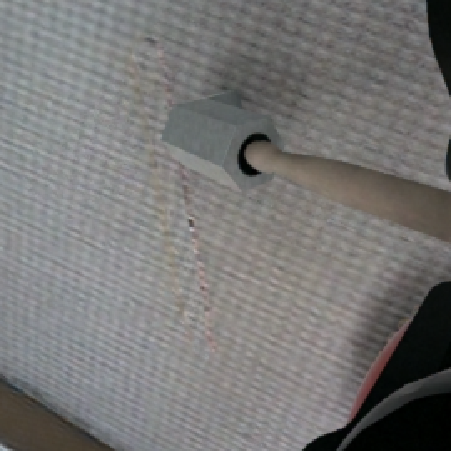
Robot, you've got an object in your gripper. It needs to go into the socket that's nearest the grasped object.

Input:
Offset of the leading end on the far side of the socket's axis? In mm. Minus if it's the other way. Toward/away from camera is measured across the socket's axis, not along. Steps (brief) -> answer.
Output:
Leading end at (248, 151), socket at (255, 154)
Gap along the axis ≈ 0.8 mm
Pushed straight in, it lands at (247, 150)
Its miss has a component of 9.2 px nearer to the camera
Scale that way ≈ 1.67 px/mm
Offset = 9.2 / 1.67 = 5.5 mm
=> -5.5
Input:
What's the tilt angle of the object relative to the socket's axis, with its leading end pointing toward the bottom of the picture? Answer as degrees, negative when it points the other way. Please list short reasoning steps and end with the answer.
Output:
Leading end at (248, 151)
50 mm back along its center line: (335, 179)
If it were straight, that would be at (332, 183)
The difference has a component of 4.0 px toward the top of the picture
At about 2.66 px/mm, that's 4.0 / 2.66 = 1.5 mm
Its back end leans asin(1.5 / 50) = 2° that way, so its leading end points toward the bottom of the picture
=> 2
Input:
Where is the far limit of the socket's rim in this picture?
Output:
(269, 160)
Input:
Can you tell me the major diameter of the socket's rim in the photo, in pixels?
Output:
42
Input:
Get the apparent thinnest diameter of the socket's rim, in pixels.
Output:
31
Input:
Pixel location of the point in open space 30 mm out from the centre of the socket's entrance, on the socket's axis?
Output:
(302, 172)
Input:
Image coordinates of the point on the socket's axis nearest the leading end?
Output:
(256, 155)
